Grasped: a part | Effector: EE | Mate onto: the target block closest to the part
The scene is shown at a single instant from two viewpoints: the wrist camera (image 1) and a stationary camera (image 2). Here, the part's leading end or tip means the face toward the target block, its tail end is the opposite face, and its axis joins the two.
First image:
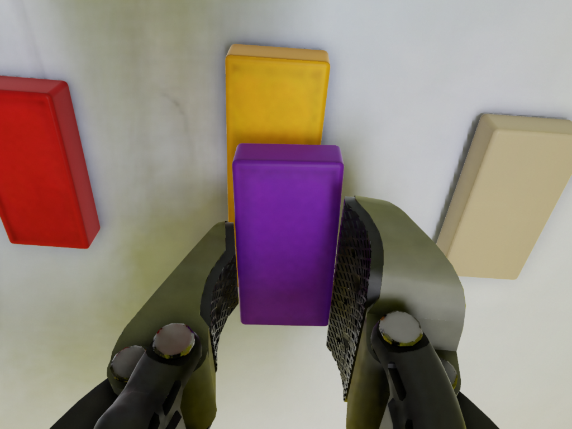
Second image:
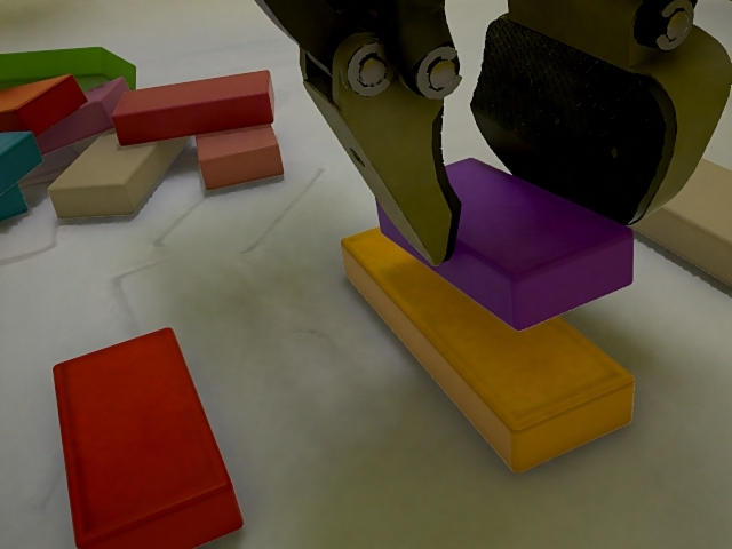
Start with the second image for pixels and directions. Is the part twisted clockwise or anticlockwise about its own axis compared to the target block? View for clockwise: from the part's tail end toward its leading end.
Anticlockwise

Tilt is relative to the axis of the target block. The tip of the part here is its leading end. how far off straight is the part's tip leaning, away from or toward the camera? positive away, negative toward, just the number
-4°

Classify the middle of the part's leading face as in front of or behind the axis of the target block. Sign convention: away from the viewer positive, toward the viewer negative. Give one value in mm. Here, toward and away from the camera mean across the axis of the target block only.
-1.7

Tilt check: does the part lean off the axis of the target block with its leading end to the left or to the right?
Right

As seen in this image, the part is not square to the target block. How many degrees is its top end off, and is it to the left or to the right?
2 degrees, to the left
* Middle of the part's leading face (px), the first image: (286,230)
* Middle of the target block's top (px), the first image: (270,195)
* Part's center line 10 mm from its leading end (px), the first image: (286,249)
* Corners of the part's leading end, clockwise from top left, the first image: (236,141), (340,143), (326,301), (243,299)
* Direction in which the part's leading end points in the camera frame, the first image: [0.02, -0.53, 0.85]
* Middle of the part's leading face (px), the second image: (493,256)
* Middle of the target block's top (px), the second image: (462,295)
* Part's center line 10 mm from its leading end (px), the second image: (490,217)
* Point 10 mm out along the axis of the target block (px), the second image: (460,260)
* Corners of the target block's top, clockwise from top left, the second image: (336,238), (430,207), (640,377), (513,432)
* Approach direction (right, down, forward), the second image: [0.13, 0.84, 0.53]
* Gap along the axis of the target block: 11.5 mm
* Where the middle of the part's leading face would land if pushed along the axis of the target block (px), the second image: (495,298)
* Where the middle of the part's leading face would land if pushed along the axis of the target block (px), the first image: (287,209)

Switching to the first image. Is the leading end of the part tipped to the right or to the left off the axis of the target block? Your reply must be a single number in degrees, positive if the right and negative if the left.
0
